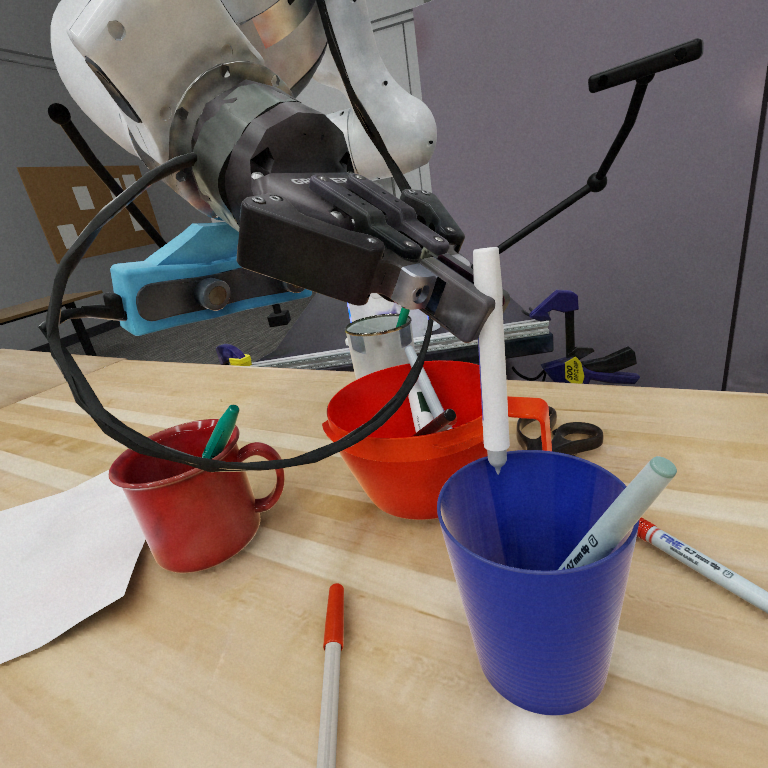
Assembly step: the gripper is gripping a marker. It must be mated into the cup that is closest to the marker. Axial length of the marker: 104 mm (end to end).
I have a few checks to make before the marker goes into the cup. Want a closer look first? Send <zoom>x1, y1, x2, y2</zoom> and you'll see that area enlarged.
<zoom>320, 300, 740, 720</zoom>
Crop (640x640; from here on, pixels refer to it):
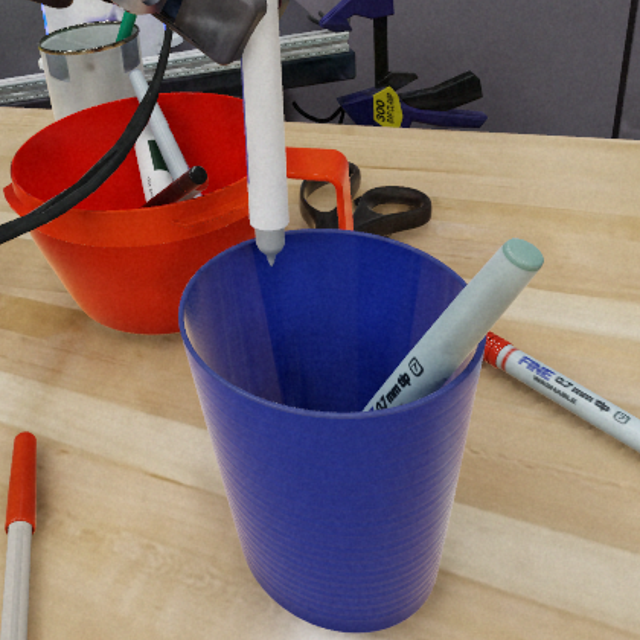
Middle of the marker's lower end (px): [271, 265]
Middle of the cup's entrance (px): [322, 305]
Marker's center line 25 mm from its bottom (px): [267, 191]
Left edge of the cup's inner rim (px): [183, 305]
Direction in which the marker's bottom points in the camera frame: [0.13, 0.94, 0.31]
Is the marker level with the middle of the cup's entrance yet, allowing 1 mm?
Yes
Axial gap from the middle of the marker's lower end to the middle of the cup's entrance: 0.01 cm
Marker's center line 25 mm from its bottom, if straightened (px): [265, 195]
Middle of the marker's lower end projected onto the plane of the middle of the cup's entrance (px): [271, 265]
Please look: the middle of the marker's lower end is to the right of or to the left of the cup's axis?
Left
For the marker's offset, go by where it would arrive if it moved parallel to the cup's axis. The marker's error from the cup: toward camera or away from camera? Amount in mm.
Away from camera, 19.8 mm.
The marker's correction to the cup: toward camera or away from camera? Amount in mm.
Toward camera, 19.8 mm.
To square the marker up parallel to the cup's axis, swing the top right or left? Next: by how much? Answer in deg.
1.0° left
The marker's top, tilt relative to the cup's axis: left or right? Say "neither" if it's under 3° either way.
neither
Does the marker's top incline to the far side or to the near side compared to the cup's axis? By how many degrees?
4.7° to the far side
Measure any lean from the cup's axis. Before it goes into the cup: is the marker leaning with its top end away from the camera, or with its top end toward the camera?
away
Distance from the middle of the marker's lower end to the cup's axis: 2.41 cm
